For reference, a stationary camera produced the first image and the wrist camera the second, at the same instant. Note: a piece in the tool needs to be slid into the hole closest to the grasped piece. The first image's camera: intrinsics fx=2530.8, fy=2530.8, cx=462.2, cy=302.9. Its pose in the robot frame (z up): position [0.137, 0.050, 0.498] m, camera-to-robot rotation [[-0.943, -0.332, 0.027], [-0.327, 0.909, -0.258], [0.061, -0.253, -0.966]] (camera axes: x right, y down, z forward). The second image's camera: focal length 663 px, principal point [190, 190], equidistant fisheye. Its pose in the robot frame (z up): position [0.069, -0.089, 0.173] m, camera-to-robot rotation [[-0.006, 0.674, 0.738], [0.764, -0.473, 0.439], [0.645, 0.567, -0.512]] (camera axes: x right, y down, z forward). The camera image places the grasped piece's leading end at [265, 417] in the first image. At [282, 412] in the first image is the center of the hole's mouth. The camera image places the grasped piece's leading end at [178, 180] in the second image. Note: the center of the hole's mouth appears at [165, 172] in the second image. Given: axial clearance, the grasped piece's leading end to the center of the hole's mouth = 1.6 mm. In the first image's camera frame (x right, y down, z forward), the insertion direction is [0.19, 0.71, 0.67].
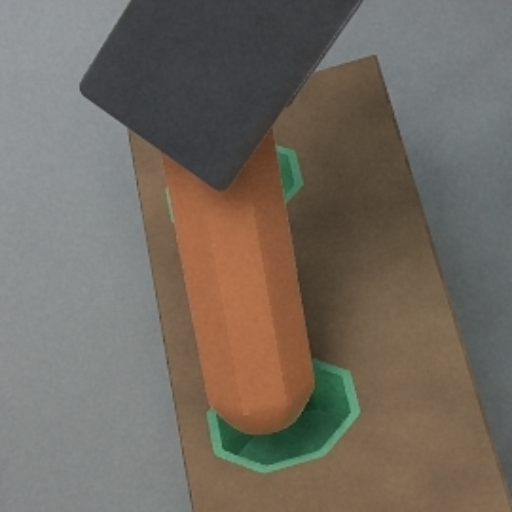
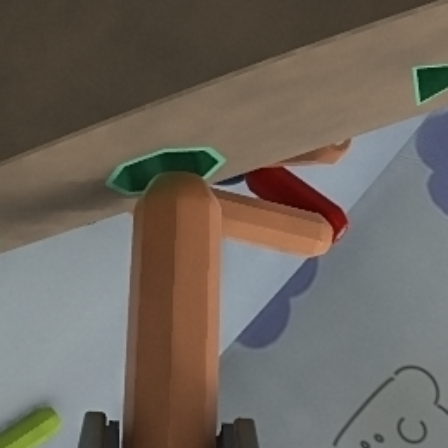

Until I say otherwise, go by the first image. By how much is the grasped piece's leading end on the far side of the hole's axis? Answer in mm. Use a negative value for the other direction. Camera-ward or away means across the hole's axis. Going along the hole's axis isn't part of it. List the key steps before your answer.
The first image: leading end at [265, 417], hole at [282, 412]
The second image: leading end at [178, 180], hole at [165, 172]
Let g be the gap along the axis, d the offset away from the first image's camera, and s the offset to the right in the first image
s ≈ -2.8 mm
In the first image it looks 0.3 mm out along the axis: 0.73 g + 0.69 d = 0.3
In the second image it looks 2.4 mm across the axis (right is positive): -0.91 d - 0.42 s = 2.4
Solving: g = 1.7 mm, d = -1.3 mm
Answer: -1.3
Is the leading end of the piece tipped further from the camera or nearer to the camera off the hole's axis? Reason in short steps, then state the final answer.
If it were straight, the piece would be seen about 47° from end-on
It's seen about 58° from end-on
Its back end leans 58 - 47 = 11° further from the camera, so its leading end points nearer to the camera
Answer: nearer
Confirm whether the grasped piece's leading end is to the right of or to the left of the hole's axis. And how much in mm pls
2.8 mm left
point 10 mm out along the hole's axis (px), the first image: [267, 369]
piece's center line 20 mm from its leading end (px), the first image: [246, 310]
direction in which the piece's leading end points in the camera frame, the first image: [0.11, 0.86, 0.50]
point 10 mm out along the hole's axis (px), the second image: [175, 216]
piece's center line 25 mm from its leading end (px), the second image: [174, 295]
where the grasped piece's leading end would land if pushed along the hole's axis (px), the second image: [177, 173]
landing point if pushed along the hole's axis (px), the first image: [268, 423]
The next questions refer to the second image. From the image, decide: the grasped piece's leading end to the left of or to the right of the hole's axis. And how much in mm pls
2.4 mm right
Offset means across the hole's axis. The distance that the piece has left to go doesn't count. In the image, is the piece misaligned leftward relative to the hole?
No
